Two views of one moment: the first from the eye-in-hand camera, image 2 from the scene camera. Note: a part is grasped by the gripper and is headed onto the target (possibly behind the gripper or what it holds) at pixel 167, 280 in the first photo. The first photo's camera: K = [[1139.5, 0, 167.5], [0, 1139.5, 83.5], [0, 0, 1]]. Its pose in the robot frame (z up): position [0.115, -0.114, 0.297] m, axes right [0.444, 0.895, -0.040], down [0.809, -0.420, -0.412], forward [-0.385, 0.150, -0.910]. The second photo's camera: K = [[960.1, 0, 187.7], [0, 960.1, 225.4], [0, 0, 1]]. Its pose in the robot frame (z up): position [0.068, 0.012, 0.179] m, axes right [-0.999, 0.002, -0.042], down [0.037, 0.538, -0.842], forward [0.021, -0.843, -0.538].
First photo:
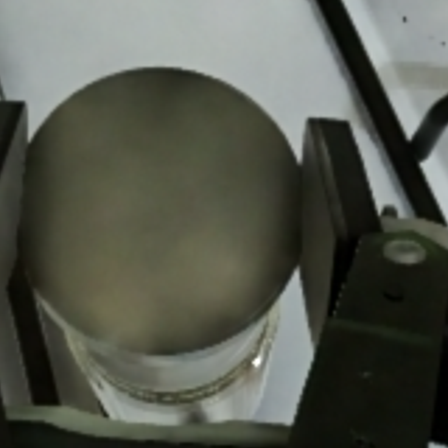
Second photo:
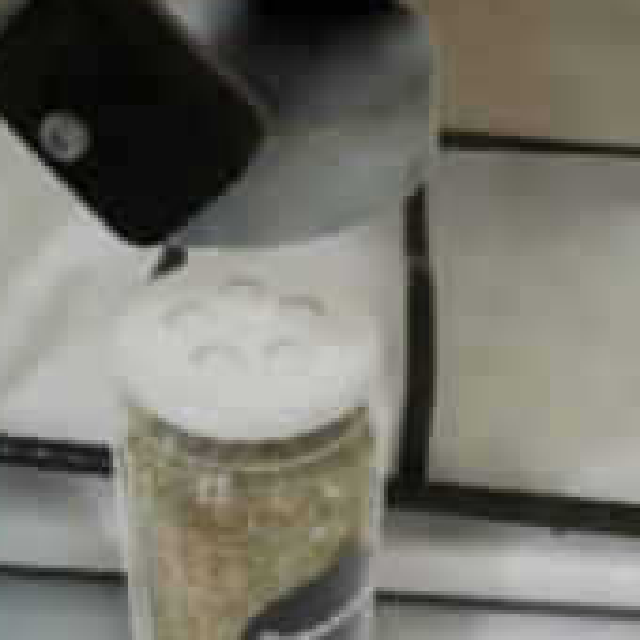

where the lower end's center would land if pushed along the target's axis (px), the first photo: [165, 272]
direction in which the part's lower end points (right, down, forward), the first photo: [-0.04, 0.35, 0.93]
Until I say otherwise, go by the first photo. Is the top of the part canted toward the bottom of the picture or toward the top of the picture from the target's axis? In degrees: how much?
4° down
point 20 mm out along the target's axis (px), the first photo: [162, 250]
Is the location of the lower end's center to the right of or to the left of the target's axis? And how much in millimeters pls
0 mm
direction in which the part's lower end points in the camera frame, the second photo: [0.13, 0.81, 0.57]
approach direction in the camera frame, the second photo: [0.04, 0.84, 0.54]
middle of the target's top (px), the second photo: [247, 325]
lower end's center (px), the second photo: [257, 148]
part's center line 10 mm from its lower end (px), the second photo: [250, 78]
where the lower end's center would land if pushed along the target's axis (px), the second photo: [258, 327]
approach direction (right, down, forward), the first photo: [0.04, 0.41, 0.91]
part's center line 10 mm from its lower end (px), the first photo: [159, 209]
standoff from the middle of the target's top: 29 mm
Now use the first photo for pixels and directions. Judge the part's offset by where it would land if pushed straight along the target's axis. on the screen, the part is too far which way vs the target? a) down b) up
b
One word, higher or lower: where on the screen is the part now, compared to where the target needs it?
higher
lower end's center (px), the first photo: [157, 224]
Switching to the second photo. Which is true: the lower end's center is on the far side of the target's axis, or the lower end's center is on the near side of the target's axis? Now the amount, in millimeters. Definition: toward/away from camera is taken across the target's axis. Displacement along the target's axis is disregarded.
0 mm
